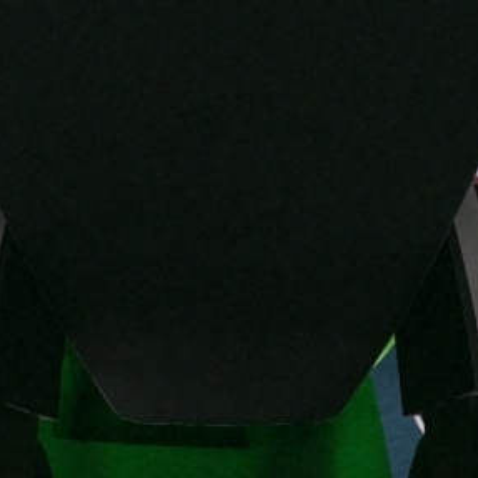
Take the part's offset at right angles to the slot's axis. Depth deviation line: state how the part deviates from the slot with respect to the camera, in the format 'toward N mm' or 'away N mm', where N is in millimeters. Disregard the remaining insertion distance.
away 3.9 mm
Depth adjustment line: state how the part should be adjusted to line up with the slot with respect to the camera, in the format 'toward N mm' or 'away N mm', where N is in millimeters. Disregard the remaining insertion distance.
toward 3.9 mm
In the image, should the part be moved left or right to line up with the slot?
Left
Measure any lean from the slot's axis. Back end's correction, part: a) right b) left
a
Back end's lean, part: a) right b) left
b
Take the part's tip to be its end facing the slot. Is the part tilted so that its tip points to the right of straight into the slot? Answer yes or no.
yes
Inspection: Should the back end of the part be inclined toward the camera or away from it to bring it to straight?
The back end should be inclined 4.6° away from the camera.
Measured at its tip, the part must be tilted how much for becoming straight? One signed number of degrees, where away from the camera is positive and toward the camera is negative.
-4.6°
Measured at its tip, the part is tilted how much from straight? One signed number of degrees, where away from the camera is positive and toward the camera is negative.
+4.6°
